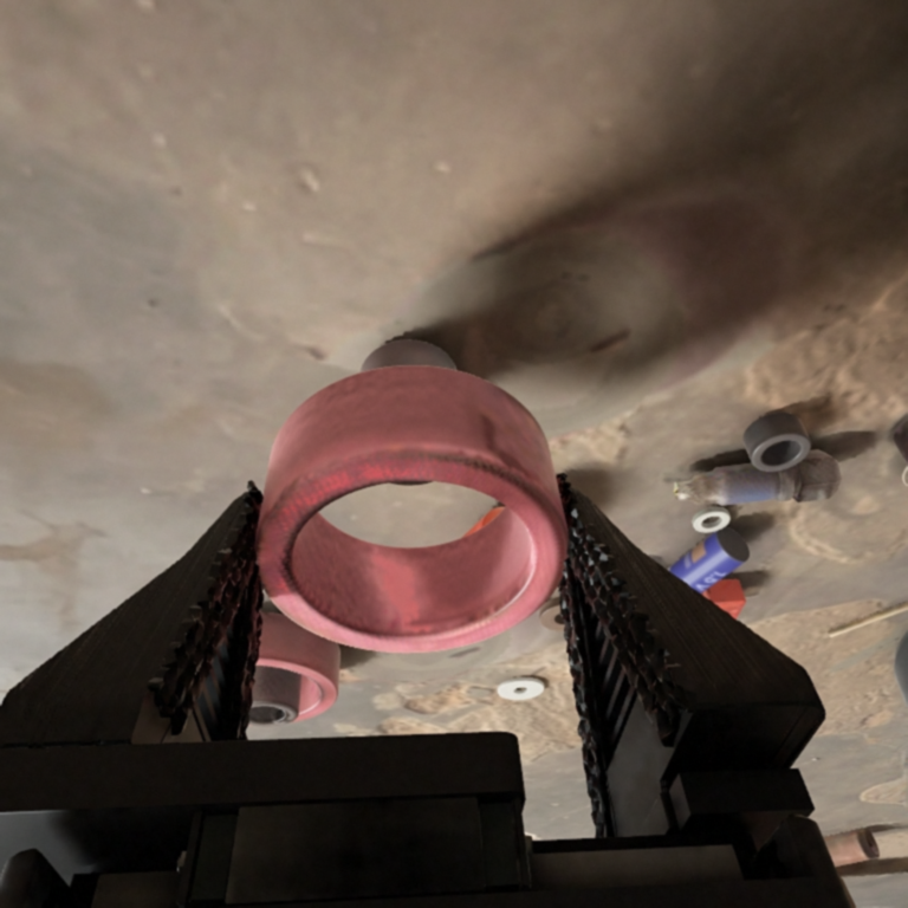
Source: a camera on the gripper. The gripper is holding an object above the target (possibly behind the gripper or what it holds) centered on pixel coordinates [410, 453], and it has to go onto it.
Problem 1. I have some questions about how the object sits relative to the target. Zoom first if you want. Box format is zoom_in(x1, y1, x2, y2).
zoom_in(180, 280, 570, 670)
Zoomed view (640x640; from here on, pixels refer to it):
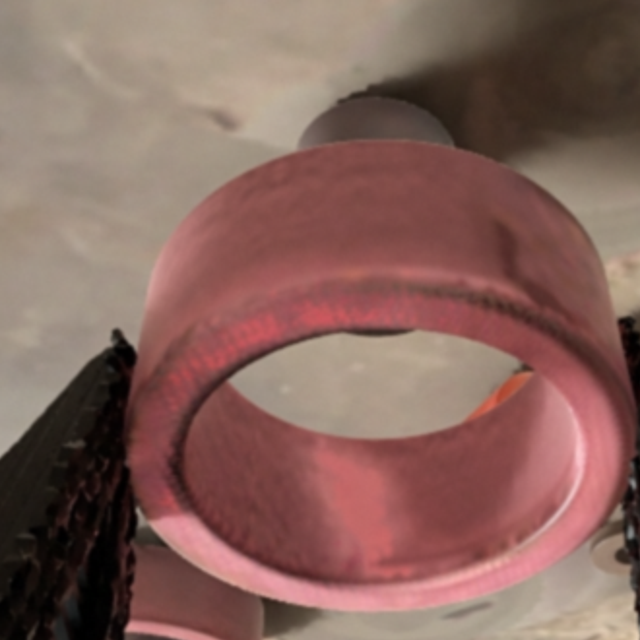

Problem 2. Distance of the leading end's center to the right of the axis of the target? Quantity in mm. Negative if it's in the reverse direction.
0.3

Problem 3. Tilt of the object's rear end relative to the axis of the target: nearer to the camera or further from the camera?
nearer

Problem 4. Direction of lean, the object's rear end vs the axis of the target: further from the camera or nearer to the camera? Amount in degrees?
nearer, 6 degrees

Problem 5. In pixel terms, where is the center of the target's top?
x=378, y=284

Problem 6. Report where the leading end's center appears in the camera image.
x=380, y=322

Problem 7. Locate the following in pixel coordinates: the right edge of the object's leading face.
x=607, y=316

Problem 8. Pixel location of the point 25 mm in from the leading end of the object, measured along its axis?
x=384, y=449

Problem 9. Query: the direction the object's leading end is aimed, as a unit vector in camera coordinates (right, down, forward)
[-0.06, -0.68, 0.73]

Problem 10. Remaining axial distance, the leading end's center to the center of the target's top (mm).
7.7 mm

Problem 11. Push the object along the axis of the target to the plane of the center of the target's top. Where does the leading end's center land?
x=380, y=284
